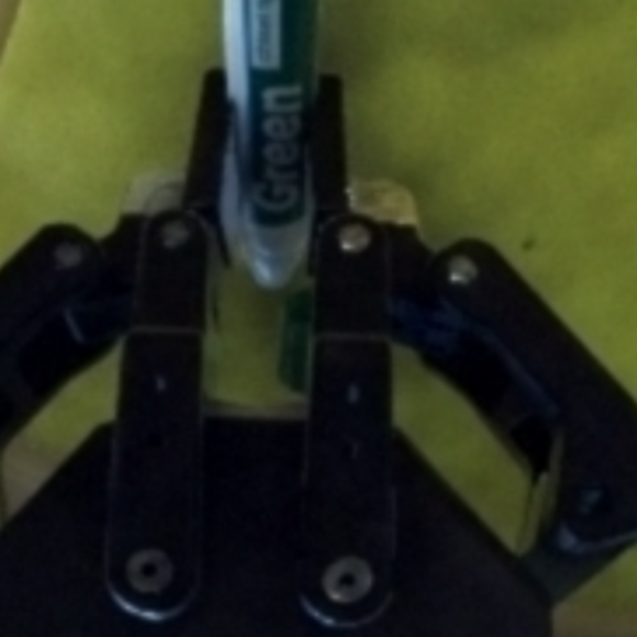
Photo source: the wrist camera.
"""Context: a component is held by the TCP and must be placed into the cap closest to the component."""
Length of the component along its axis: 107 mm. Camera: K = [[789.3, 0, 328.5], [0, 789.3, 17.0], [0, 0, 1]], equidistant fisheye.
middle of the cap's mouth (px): (313, 307)
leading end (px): (272, 276)
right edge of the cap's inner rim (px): (342, 307)
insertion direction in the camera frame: [-0.03, 0.95, 0.32]
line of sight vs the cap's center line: 50°
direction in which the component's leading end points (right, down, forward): [-0.04, 0.85, 0.53]
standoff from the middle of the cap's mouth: 8.7 mm
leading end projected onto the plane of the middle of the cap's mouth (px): (272, 302)
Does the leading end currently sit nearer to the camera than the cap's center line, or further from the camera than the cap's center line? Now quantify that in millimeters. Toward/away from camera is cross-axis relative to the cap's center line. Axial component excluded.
further, 1.6 mm
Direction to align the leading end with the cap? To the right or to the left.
right
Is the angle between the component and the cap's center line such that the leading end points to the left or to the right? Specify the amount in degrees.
0°
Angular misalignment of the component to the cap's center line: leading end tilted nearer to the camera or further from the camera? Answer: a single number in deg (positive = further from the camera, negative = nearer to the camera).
13
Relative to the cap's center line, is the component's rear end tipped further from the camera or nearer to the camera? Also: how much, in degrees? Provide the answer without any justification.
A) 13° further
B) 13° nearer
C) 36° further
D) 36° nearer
B
